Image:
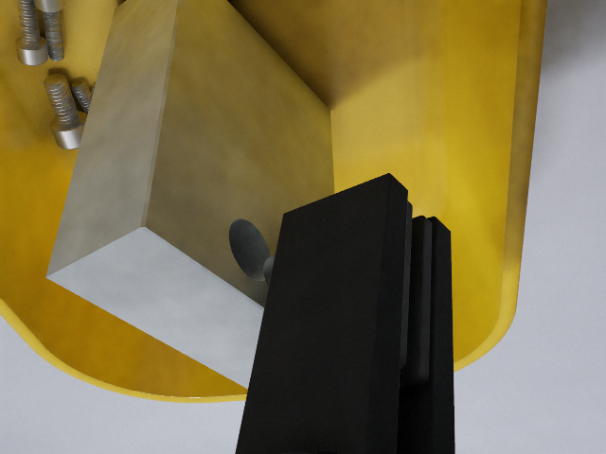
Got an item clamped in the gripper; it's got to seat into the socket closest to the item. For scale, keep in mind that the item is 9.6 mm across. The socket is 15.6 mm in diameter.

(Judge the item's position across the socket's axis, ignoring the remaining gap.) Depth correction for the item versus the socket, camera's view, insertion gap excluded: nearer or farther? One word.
nearer
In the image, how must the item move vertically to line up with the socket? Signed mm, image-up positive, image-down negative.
+8.2 mm
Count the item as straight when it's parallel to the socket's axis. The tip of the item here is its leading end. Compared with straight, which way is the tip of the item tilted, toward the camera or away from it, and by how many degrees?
Away from the camera, 3.9°
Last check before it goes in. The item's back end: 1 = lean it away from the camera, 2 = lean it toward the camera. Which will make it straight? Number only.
1
